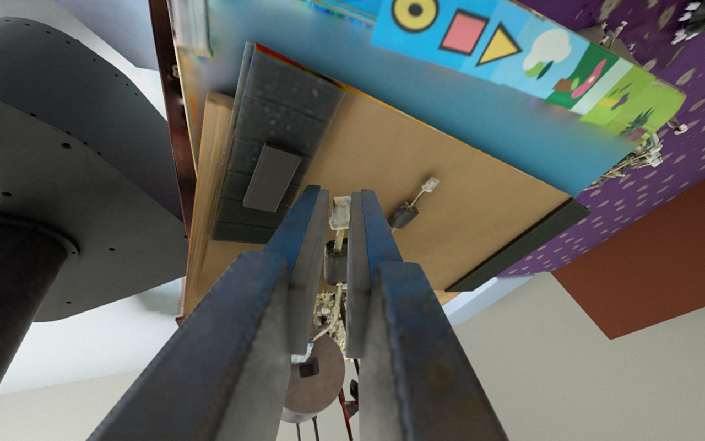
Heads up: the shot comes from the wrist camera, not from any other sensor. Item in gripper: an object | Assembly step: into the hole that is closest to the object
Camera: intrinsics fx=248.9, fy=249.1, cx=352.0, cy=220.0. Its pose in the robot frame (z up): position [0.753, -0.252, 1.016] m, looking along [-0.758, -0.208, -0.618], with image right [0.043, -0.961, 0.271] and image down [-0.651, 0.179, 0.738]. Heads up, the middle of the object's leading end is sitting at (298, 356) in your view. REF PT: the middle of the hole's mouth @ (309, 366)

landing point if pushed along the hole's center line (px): (298, 356)

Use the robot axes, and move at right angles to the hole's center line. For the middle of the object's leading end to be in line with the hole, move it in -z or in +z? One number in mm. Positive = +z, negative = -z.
7.8

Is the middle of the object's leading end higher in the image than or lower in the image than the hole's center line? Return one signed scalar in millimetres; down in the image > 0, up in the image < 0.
-5.7

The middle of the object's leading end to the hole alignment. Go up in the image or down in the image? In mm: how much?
down, 5.7 mm

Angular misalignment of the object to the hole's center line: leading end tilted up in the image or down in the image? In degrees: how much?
down, 5°

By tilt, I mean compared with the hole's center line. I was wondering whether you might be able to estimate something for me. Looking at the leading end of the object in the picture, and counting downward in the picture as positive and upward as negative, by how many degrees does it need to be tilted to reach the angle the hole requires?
-5°

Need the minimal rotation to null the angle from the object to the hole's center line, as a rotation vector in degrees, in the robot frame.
[-2, -5, -1]

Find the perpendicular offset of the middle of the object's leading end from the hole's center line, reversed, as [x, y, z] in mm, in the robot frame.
[-1.8, -6.0, 7.8]
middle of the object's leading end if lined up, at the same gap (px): (309, 366)
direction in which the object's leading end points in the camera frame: [-0.27, 0.74, 0.61]

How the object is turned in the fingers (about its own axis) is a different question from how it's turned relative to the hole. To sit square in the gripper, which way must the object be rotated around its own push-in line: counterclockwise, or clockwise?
It must be rotated clockwise, by 18 degrees.
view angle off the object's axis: 22°
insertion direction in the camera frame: [-0.32, 0.67, 0.67]

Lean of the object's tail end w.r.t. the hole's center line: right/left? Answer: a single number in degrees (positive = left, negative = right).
3

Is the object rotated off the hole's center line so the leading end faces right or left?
right
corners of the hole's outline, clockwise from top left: (298, 359), (317, 356), (320, 374), (299, 378)

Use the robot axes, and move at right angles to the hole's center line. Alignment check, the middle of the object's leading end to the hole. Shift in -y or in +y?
-y
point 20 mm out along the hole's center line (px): (315, 358)
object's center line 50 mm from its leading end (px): (310, 322)
